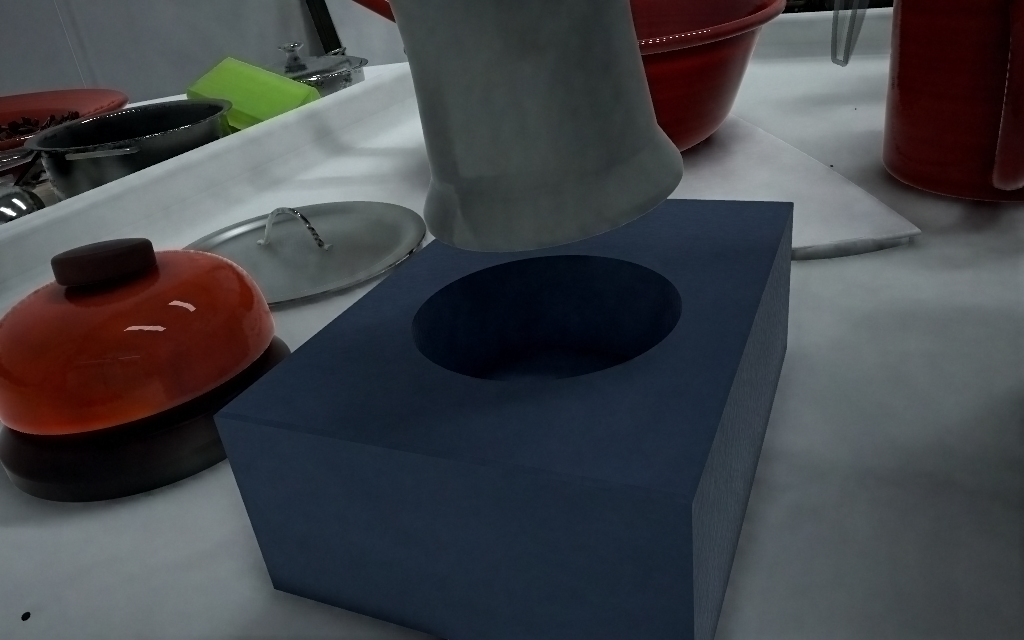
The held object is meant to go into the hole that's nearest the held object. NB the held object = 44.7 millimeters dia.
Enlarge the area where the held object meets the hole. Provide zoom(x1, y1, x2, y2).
zoom(250, 0, 860, 610)
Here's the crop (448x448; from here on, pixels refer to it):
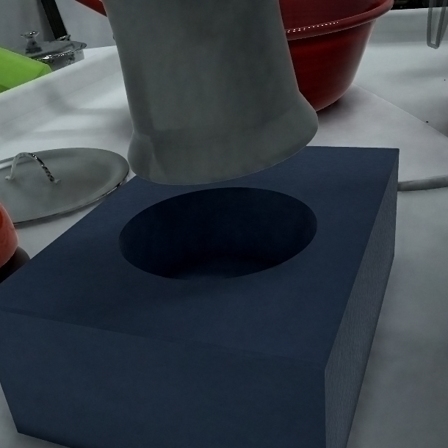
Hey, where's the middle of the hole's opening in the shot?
(216, 227)
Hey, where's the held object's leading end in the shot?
(222, 142)
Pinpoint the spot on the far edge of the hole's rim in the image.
(213, 188)
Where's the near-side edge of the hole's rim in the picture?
(220, 279)
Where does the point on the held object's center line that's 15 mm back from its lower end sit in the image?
(208, 79)
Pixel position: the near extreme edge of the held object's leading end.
(227, 181)
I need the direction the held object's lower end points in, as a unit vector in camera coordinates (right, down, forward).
[0.22, 0.85, 0.48]
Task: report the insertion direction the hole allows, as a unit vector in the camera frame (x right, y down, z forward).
[0.12, 0.88, 0.46]
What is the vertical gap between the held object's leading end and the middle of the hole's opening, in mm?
21.5
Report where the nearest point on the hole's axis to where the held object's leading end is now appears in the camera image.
(207, 145)
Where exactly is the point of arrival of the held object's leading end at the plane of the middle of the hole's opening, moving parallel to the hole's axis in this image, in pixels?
(230, 224)
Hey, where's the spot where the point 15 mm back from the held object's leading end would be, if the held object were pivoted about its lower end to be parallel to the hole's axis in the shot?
(215, 78)
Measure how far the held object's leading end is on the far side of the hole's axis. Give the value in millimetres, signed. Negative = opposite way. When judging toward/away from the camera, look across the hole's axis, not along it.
0.8
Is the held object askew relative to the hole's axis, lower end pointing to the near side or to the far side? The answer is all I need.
far side
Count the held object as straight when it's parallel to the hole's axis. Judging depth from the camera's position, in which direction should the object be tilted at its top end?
Away from the camera's position
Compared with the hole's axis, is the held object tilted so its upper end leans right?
no
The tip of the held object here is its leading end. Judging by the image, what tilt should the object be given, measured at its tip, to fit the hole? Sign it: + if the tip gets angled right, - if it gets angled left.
-6°
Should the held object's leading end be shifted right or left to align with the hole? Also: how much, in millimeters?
3.5 mm left
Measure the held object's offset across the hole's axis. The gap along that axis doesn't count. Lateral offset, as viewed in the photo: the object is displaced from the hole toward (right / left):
Right
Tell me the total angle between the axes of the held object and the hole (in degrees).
6
